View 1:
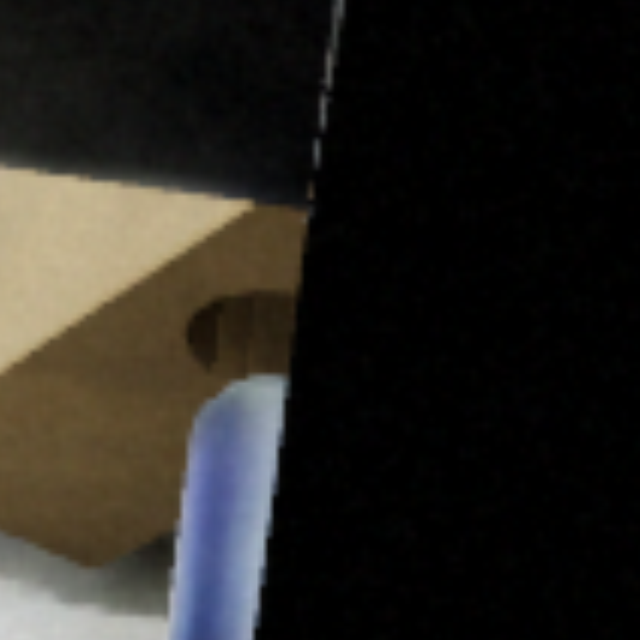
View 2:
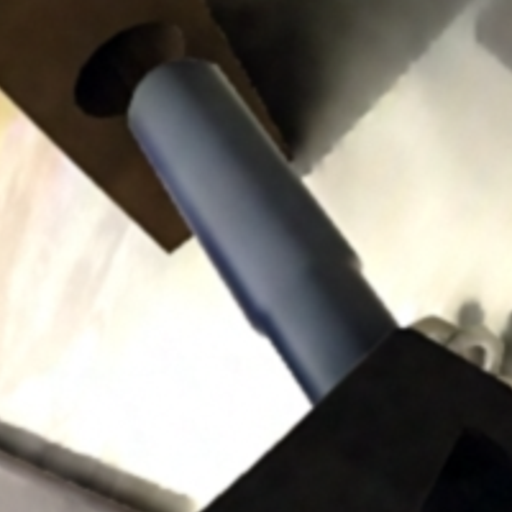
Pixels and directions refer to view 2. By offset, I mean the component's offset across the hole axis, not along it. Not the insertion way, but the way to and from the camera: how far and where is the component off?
3.5 mm too far from the camera
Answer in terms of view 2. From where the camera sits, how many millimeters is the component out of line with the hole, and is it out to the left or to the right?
2.4 mm, to the right
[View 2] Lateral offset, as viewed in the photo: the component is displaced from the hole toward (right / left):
Right
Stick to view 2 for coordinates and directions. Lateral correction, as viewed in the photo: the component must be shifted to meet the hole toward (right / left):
Left
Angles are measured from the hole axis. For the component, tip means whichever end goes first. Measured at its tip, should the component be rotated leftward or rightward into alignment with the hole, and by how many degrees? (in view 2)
Leftward, 3°
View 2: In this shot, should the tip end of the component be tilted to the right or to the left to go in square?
It should be tilted to the left.
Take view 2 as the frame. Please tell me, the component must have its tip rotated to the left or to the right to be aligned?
To the left.
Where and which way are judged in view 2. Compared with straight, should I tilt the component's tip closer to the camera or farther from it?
Closer to the camera.
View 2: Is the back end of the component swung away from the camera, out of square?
No
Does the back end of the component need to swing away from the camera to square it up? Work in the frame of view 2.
Yes
